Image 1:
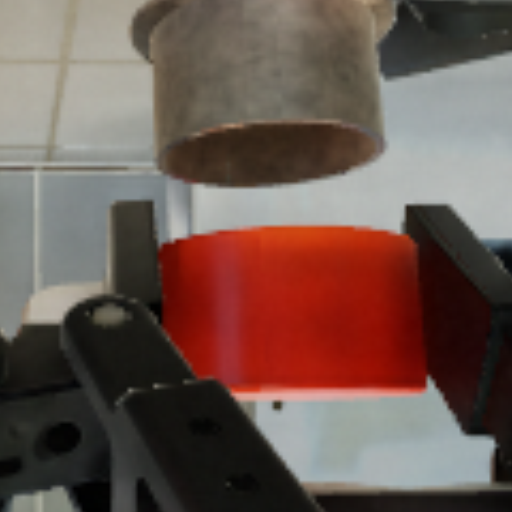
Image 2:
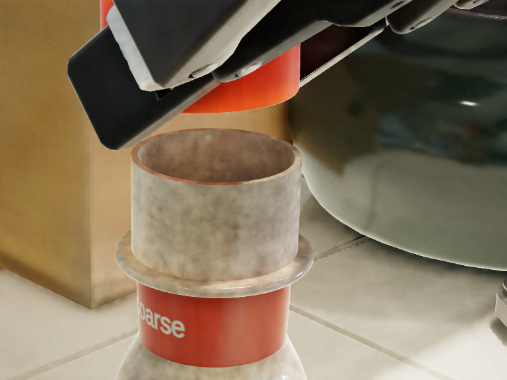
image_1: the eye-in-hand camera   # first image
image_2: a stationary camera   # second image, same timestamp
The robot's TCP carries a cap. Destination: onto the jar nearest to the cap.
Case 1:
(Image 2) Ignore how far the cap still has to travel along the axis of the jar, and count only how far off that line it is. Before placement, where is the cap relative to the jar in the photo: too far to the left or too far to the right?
It's too far to the left.

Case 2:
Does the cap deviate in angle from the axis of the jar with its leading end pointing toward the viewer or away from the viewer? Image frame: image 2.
toward

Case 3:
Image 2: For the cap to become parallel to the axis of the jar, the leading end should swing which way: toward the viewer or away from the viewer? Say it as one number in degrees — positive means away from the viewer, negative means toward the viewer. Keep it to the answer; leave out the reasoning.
2

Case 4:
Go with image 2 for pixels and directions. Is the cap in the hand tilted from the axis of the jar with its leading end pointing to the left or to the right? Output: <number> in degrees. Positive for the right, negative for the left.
1

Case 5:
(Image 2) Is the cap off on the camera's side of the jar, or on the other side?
the other side
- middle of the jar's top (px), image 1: [268, 157]
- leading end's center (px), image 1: [280, 250]
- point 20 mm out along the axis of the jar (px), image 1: [276, 276]
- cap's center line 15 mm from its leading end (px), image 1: [284, 342]
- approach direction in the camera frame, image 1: [-0.02, -0.96, 0.27]
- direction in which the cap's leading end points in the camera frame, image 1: [-0.01, -0.97, 0.24]
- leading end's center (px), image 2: [201, 87]
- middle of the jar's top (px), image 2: [216, 154]
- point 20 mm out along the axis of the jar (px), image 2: [218, 66]
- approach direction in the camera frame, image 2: [-0.03, 0.93, 0.36]
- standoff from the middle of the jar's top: 15.0 mm
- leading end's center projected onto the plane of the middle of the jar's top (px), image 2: [200, 152]
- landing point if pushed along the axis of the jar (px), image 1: [273, 163]

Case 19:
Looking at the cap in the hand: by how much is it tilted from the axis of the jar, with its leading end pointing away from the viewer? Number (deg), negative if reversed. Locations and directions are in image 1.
-2

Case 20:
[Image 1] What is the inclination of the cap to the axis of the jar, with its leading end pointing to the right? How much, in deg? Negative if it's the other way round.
1

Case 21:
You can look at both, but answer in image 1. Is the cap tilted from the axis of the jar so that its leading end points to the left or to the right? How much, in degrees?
1 degree right
